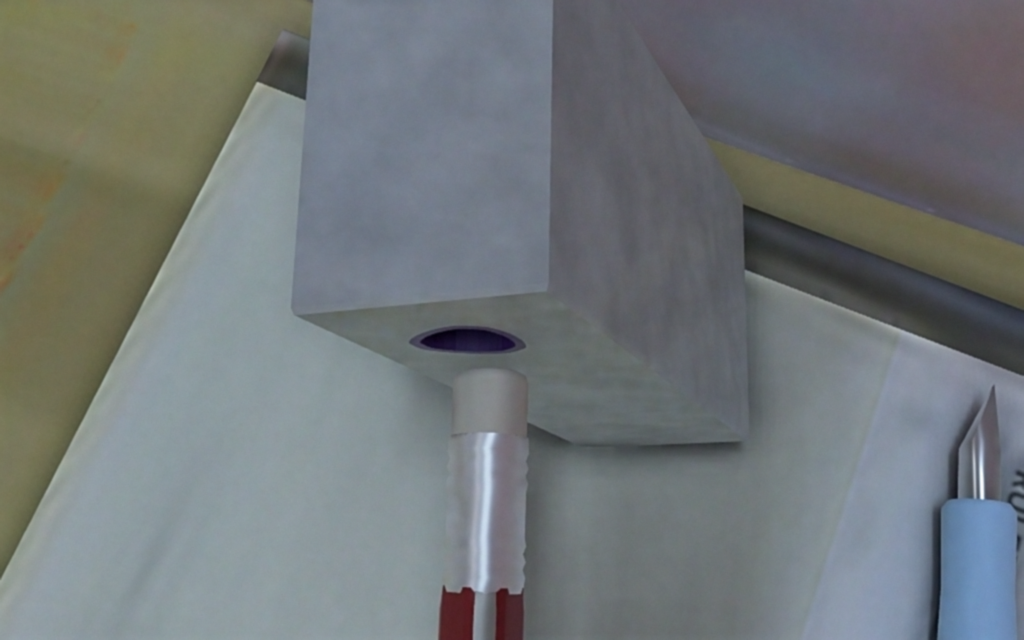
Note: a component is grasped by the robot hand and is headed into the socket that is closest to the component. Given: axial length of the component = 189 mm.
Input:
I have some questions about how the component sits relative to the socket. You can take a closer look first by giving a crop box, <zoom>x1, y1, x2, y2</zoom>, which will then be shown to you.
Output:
<zoom>300, 280, 660, 640</zoom>
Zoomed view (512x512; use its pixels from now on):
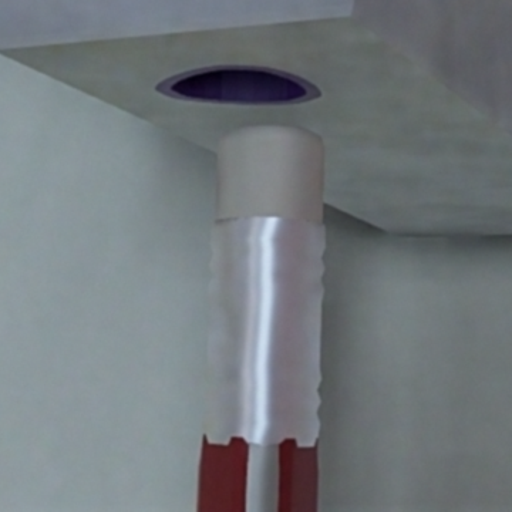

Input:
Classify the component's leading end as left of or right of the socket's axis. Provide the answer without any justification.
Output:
Right

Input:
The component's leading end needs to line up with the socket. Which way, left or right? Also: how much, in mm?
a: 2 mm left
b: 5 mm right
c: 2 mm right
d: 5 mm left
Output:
a

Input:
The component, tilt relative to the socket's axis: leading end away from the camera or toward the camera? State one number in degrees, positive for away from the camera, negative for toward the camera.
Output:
-4

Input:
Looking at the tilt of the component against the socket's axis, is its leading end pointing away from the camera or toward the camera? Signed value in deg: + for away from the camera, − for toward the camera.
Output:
-4
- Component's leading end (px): (272, 129)
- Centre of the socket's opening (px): (239, 87)
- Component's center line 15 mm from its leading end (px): (263, 373)
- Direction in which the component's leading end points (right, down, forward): [0.03, -0.98, 0.19]
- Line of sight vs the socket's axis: 76°
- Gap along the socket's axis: 3 mm
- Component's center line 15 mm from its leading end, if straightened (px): (266, 372)
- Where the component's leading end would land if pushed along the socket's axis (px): (273, 88)
